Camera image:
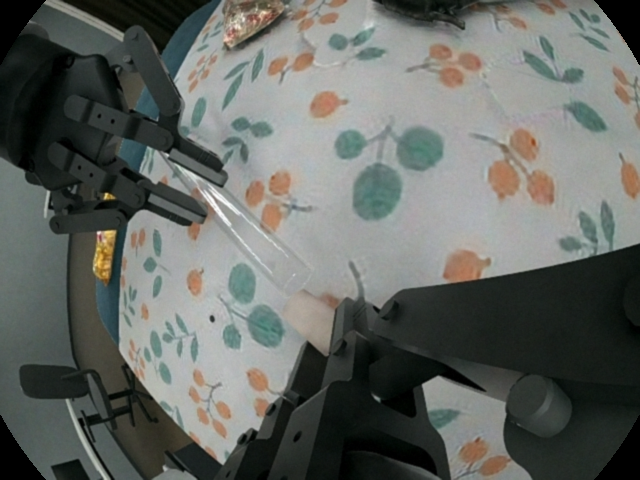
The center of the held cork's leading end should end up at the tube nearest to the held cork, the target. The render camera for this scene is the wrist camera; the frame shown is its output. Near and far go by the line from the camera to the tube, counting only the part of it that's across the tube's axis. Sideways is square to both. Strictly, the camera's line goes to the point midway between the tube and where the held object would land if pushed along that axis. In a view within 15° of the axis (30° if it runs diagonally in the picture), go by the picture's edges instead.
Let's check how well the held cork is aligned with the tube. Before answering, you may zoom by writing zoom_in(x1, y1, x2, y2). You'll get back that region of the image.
zoom_in(240, 230, 370, 360)
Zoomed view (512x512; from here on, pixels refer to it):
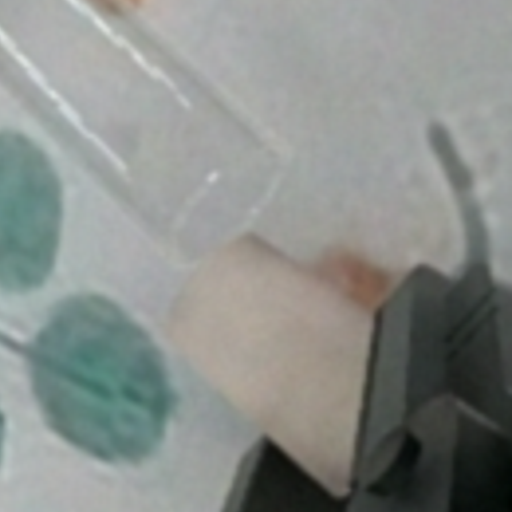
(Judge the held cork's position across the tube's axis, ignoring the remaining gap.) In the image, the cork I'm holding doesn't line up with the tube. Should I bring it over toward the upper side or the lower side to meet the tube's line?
upper
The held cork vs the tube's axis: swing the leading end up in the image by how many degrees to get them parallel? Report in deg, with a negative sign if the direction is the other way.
+5
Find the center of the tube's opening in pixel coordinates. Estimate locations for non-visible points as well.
(231, 207)
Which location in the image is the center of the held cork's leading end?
(209, 285)
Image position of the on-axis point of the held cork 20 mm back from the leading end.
(345, 393)
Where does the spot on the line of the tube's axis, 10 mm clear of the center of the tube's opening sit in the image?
(292, 263)
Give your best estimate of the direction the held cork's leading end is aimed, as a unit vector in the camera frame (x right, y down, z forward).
[-0.77, -0.53, 0.36]
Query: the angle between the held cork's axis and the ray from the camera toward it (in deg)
73°
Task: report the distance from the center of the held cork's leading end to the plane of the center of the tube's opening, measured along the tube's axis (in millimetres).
4.6 mm
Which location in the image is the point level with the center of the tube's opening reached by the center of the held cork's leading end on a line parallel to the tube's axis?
(182, 259)
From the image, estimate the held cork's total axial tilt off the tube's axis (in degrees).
5°
